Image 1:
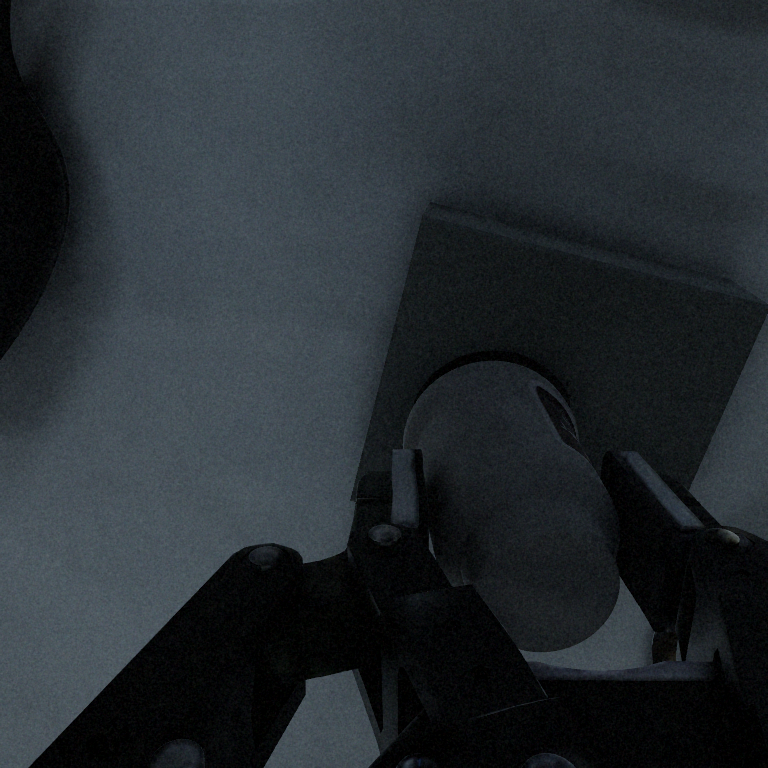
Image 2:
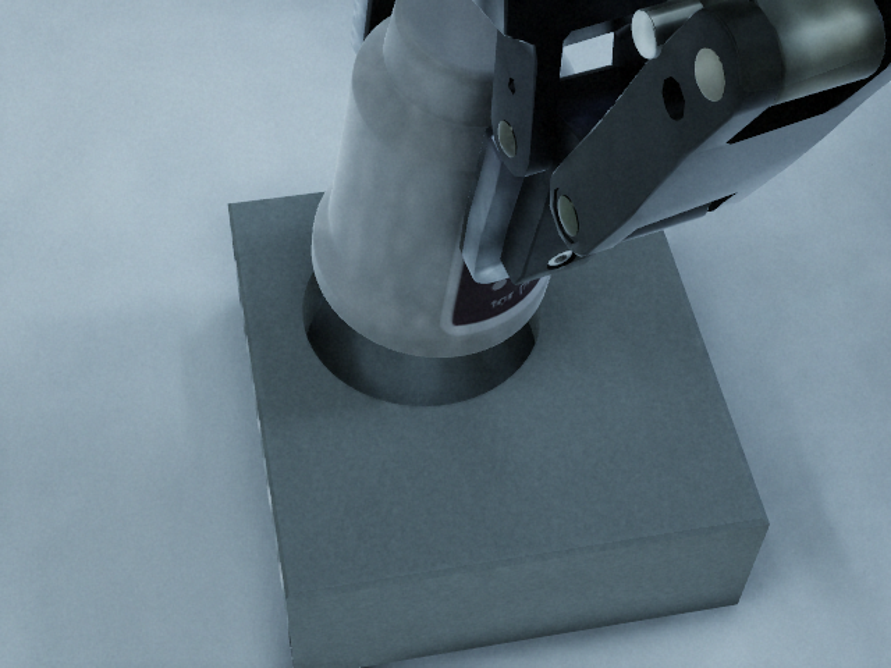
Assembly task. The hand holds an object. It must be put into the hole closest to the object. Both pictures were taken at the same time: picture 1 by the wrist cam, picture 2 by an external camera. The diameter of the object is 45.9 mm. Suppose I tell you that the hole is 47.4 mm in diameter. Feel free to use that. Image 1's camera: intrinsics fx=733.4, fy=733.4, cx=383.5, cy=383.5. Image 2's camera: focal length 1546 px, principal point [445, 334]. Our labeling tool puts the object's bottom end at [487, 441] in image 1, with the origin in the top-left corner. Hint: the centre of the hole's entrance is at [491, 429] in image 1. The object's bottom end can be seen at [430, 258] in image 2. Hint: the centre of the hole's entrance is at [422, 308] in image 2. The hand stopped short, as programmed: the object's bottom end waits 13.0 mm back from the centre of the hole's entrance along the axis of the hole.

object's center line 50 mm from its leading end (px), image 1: [521, 534]
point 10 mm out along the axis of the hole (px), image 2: [423, 276]
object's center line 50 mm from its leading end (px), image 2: [464, 91]
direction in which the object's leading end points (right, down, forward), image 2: [-0.12, 0.51, 0.85]
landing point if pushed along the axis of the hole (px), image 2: [429, 299]
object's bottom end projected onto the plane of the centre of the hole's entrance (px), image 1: [487, 422]
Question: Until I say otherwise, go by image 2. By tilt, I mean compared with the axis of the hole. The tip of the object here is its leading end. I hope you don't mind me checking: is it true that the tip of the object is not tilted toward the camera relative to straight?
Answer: Yes
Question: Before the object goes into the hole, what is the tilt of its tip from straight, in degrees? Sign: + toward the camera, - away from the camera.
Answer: -5°
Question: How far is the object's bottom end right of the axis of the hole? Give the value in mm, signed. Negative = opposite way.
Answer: +1.3
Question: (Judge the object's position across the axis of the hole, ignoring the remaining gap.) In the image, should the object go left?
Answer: Yes
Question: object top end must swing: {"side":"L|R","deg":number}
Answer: {"side":"L","deg":5}
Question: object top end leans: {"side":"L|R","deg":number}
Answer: {"side":"R","deg":5}
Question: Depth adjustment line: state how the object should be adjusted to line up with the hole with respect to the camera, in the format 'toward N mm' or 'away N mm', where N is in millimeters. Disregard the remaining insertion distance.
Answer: toward 2.1 mm
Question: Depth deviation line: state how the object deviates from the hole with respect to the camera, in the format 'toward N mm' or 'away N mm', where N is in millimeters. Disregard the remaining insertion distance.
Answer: away 2.1 mm
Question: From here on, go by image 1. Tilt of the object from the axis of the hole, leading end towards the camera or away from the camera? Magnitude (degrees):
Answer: away, 2°
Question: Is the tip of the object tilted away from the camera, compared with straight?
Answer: Yes
